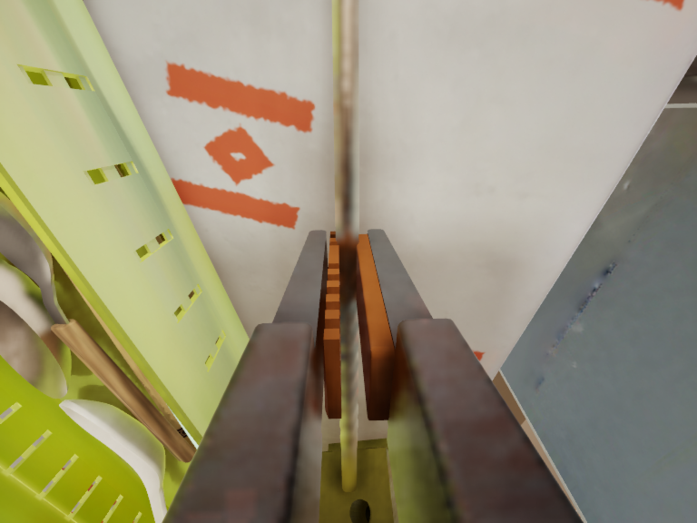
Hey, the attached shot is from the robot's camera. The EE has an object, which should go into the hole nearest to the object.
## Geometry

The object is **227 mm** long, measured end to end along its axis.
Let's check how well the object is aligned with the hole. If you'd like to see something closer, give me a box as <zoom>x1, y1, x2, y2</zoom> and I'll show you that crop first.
<zoom>300, 393, 430, 523</zoom>
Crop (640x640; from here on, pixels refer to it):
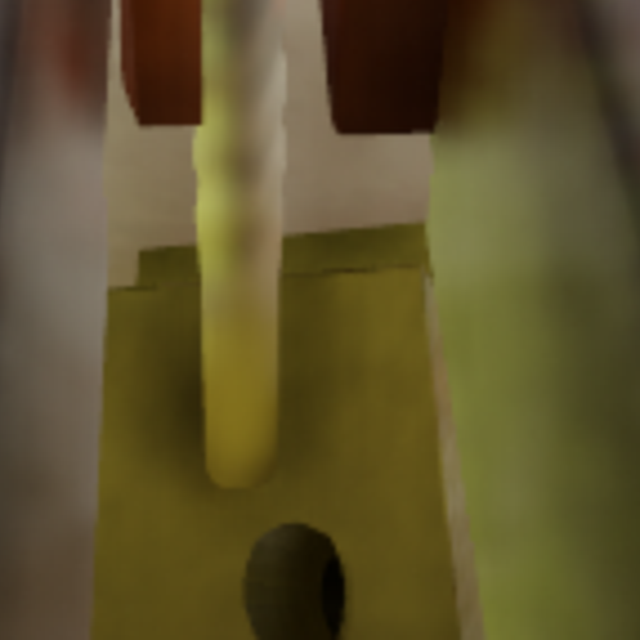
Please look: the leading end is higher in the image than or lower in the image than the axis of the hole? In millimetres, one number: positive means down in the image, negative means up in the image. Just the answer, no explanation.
-7
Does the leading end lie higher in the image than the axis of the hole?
yes
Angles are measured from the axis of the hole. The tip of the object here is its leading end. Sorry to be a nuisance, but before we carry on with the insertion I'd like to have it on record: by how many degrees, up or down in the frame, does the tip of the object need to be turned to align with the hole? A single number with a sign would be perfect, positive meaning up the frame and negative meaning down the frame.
+23°
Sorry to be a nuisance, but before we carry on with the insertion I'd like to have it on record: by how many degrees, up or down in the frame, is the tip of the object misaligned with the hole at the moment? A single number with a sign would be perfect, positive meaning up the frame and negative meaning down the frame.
-23°
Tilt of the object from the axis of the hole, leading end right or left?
left
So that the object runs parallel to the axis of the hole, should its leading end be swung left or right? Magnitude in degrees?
right, 10°
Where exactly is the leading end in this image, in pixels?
(241, 453)
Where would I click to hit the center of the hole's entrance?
(295, 589)
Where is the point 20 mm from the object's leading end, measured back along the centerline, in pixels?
(240, 281)
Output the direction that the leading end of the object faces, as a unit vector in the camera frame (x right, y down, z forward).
[0.00, 0.91, 0.42]
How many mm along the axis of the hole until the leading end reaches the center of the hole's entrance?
Unclear from nearly end-on: roughly 0 to 10 mm. A side view would settle it.
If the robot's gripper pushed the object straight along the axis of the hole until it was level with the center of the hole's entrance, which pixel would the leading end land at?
(249, 457)
